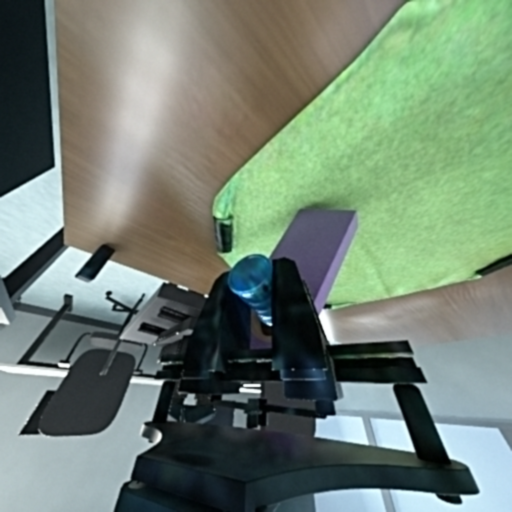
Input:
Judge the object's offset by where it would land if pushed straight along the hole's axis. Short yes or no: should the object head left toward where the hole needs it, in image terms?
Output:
Yes
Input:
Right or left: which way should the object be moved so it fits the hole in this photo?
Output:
left
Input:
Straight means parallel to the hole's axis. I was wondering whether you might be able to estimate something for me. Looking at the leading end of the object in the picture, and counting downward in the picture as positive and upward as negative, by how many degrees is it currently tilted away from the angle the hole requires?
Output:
+4°
